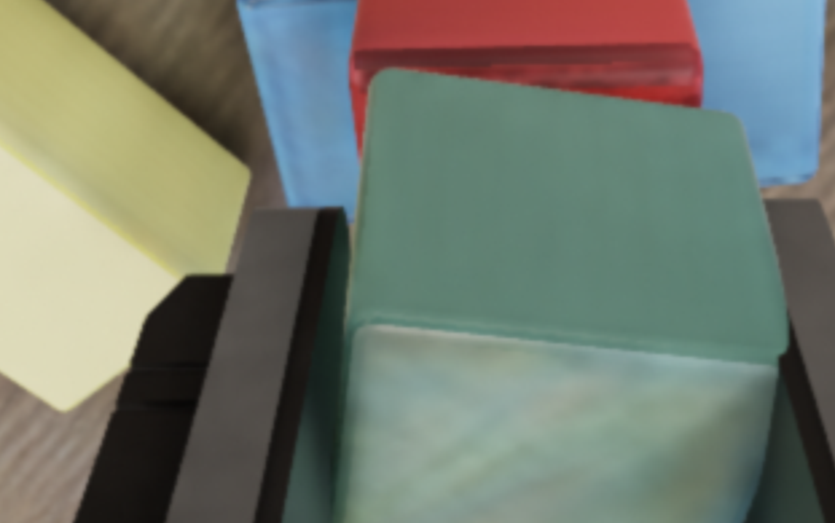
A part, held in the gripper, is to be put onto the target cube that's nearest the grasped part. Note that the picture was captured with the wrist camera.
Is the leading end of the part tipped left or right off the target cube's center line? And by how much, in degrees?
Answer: 0°
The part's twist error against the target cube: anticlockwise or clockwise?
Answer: The twist error is clockwise.
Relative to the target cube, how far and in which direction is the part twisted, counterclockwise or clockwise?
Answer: It's twisted 11° clockwise.
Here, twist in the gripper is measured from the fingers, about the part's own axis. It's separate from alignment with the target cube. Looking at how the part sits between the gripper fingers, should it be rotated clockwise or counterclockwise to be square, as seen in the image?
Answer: Counterclockwise
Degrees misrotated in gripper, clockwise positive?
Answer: +10°
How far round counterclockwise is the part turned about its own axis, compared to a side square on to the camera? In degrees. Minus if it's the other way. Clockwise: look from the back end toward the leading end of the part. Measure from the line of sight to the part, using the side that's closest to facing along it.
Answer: -12
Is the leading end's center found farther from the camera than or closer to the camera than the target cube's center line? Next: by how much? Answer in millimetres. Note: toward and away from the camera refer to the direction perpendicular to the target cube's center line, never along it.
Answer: 0 mm
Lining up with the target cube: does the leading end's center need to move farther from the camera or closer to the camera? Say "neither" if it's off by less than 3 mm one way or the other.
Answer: neither
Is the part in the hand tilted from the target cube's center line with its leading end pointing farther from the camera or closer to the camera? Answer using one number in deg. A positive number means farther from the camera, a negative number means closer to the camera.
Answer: -4
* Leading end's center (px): [533, 225]
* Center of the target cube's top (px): [531, 213]
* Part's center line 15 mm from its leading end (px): [538, 348]
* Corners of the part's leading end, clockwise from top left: [371, 58], [751, 108], [666, 362], [339, 328]
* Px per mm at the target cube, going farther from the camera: 9.4
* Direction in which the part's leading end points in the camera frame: [-0.03, -0.64, 0.77]
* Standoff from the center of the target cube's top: 1 mm
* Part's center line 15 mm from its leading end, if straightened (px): [537, 338]
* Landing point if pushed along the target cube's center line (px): [532, 216]
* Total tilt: 4°
